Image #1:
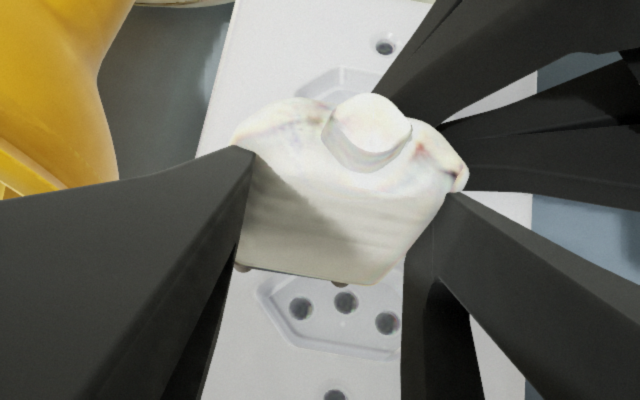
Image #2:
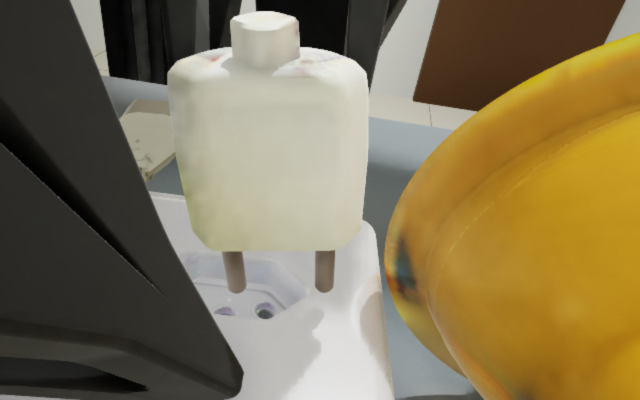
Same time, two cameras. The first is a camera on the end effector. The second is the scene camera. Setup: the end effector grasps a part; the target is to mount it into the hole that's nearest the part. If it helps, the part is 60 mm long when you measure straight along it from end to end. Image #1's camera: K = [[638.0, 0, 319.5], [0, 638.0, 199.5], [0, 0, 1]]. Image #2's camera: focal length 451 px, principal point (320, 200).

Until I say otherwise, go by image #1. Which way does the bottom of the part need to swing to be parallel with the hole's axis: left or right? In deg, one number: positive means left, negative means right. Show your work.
Bottom at (291, 271)
50 mm back along its center line: (352, 159)
If it were straight, that would be at (301, 173)
The difference has a component of 50.7 px right
At about 7.65 px/mm, that's 50.7 / 7.65 = 6.6 mm
Its rear end leans asin(6.6 / 50) = 8° that way, so its bottom points left
So: -8
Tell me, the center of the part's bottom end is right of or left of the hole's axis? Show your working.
Bottom at (291, 271), hole at (347, 307)
Gap along the axis ≈ 4.2 mm
Pushed straight in, it lands at (290, 277)
Its miss has a component of 56.8 px left
Scale that way ≈ 4.82 px/mm
Offset = 56.8 / 4.82 = 11.8 mm
So: Left
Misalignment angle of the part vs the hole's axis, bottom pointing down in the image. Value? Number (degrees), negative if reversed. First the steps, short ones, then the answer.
Bottom at (291, 271)
50 mm back along its center line: (352, 159)
If it were straight, that would be at (301, 173)
The difference has a component of 16.5 px up in the image
At about 7.01 px/mm, that's 16.5 / 7.01 = 2.4 mm
Its rear end leans asin(2.4 / 50) = 3° that way, so its bottom points down in the image
So: 3
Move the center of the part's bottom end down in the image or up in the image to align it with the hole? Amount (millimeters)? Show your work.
Bottom at (291, 271), hole at (347, 307)
Gap along the axis ≈ 4.2 mm
Pushed straight in, it lands at (290, 277)
Its miss has a component of 29.2 px up in the image
Scale that way ≈ 4.76 px/mm
Offset = 29.2 / 4.76 = 6.1 mm
So: Down, 6.1 mm
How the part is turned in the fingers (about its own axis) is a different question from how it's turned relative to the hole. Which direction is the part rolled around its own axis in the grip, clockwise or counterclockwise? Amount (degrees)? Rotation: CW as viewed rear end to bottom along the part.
Counterclockwise, 3 degrees
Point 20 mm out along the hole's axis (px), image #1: (359, 284)
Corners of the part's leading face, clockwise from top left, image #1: (234, 252), (348, 270), (347, 290), (231, 273)
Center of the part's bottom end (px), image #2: (281, 288)
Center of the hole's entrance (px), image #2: (229, 282)
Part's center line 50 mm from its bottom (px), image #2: (268, 84)
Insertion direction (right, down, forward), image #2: [-0.14, 0.81, 0.57]
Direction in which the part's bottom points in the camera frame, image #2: [-0.01, 0.78, 0.63]
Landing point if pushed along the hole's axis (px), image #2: (279, 301)
